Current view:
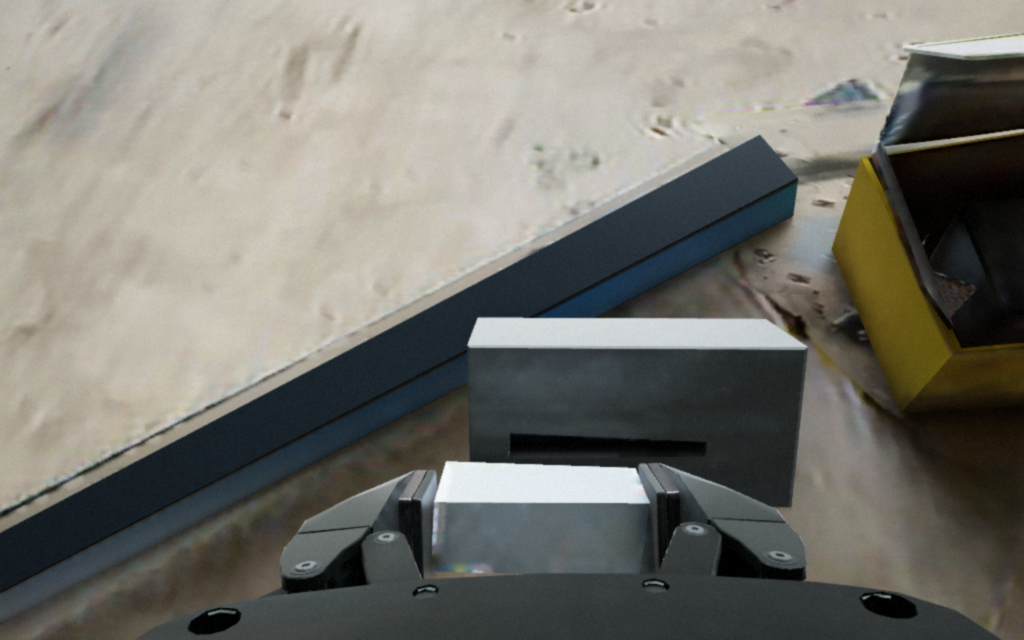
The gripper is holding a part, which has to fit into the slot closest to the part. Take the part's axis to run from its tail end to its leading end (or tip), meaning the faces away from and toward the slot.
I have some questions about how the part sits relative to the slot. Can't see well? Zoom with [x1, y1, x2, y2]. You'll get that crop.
[280, 60, 860, 640]
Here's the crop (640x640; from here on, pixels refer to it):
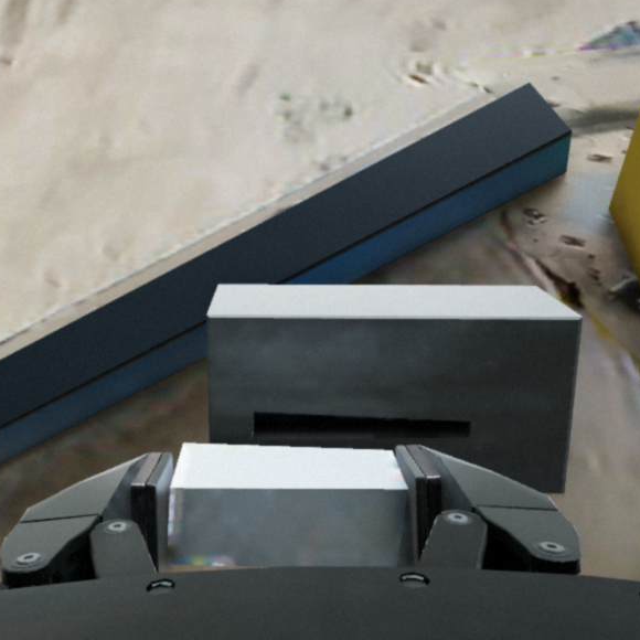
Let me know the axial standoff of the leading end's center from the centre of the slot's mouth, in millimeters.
14.5
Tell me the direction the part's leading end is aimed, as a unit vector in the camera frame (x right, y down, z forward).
[0.05, -0.23, 0.97]
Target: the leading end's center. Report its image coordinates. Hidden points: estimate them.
(287, 447)
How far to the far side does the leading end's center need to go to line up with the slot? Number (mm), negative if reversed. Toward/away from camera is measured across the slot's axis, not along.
3.2
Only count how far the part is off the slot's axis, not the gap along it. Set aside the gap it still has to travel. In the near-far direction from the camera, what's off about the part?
It's too near the camera.
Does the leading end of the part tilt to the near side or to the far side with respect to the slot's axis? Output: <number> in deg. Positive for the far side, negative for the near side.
0
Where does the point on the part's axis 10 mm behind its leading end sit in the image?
(286, 468)
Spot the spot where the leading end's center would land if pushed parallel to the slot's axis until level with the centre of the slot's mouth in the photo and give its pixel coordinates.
(286, 421)
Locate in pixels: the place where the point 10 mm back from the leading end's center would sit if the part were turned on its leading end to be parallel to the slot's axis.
(287, 468)
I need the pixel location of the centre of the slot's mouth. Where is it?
(360, 424)
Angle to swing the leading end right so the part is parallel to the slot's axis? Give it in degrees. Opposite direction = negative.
-1
